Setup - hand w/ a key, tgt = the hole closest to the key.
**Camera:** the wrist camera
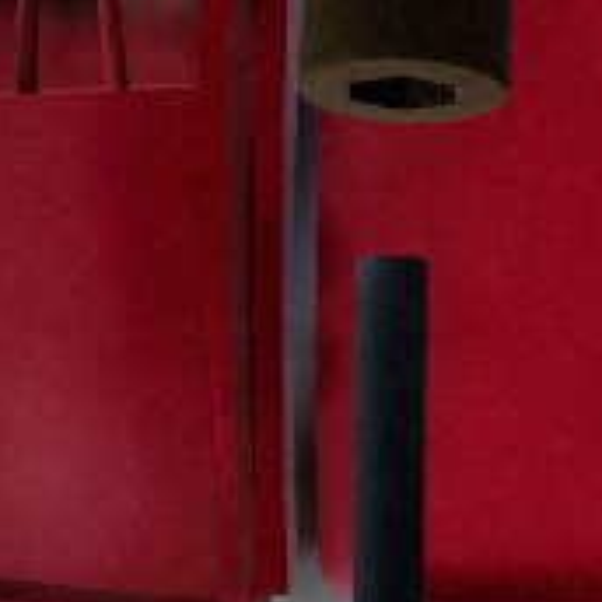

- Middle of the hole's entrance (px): [402, 93]
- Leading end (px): [392, 260]
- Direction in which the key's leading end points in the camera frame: [0.00, -1.00, 0.06]
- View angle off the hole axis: 73°
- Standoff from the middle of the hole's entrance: 14 mm
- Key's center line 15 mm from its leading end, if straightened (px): [386, 456]
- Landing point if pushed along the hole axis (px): [400, 87]

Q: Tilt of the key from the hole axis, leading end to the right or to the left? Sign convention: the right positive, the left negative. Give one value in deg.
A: -1
